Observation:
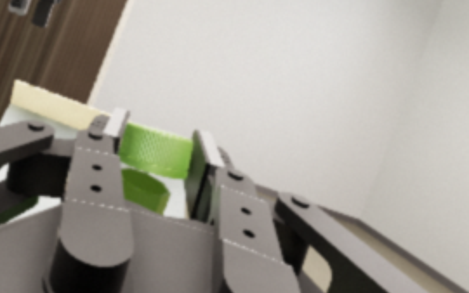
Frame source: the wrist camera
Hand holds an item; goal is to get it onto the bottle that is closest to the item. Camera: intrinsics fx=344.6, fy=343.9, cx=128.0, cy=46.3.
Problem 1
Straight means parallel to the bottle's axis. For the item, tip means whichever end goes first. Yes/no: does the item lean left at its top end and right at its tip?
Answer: yes

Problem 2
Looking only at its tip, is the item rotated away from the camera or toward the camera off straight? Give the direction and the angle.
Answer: Toward the camera, 8°

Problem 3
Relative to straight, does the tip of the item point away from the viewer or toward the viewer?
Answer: toward
